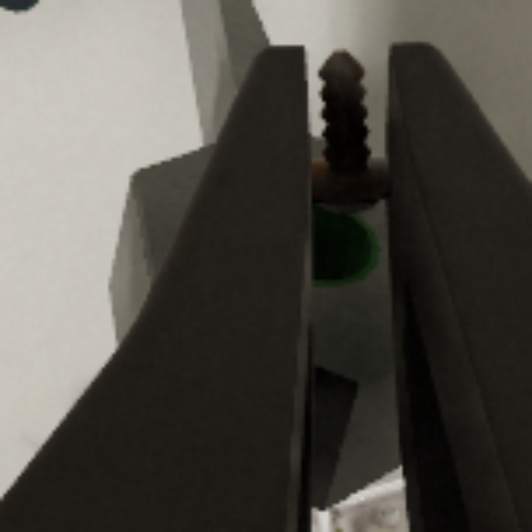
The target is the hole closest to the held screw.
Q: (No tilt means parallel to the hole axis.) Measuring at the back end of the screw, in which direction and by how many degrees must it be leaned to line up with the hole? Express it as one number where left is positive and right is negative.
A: -16°
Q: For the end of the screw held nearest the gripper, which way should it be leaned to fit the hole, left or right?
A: right
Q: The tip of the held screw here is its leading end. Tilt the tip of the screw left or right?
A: Left
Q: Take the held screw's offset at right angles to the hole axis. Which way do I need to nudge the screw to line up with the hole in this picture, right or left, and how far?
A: Left, 1.9 mm
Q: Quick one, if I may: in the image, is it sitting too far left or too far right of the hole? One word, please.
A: right
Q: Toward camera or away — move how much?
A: 9.2 mm away from the camera.
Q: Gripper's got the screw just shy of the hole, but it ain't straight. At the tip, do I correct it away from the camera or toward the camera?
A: Away
